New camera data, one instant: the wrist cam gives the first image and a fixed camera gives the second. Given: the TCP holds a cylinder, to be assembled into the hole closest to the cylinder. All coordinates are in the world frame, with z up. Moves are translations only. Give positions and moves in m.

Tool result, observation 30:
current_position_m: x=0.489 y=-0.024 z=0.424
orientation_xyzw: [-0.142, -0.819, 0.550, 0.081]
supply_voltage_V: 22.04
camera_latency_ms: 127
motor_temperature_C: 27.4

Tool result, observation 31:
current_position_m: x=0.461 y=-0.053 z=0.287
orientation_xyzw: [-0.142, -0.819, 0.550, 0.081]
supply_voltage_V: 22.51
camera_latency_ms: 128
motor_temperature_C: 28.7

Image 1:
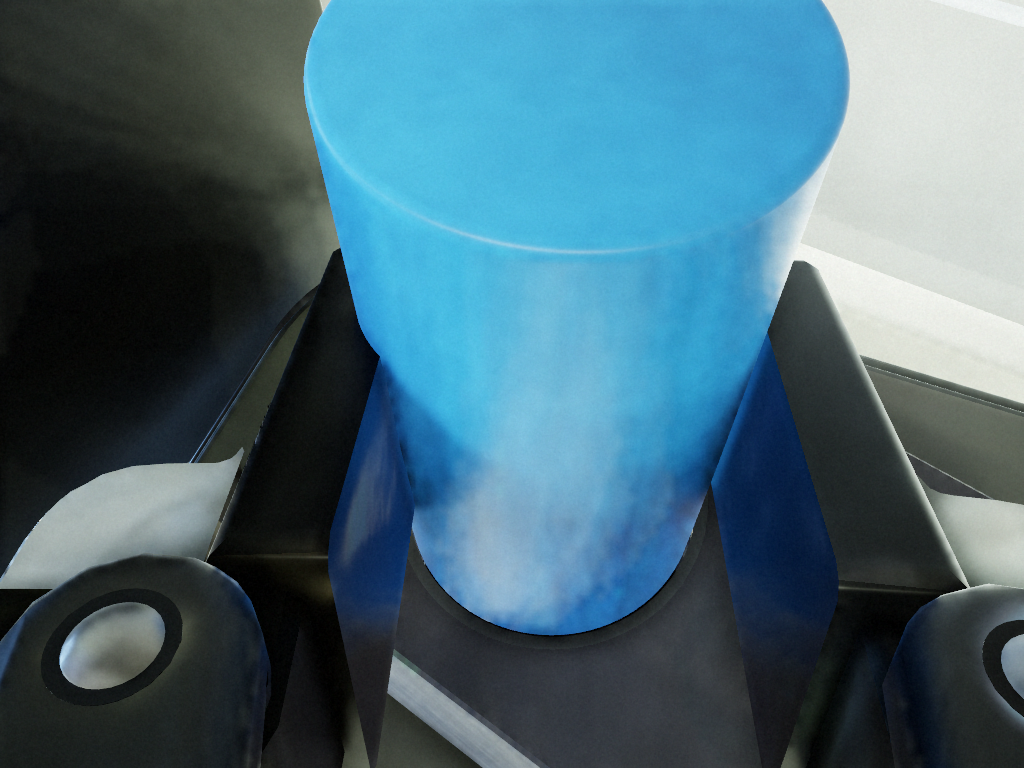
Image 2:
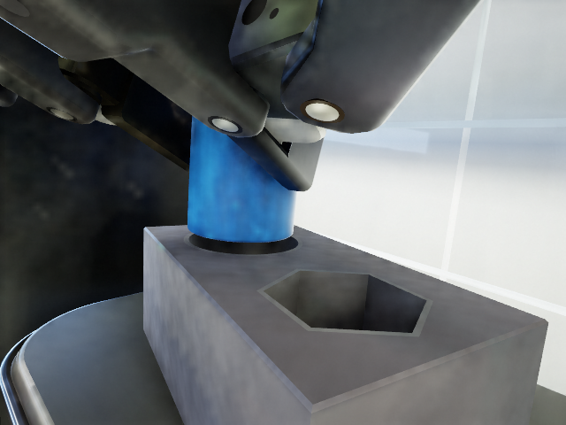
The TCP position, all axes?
x=0.461 y=-0.053 z=0.287
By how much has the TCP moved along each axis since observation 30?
x=-0.028 y=-0.029 z=-0.137
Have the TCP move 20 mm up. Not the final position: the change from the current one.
x=0.000 y=0.000 z=0.020
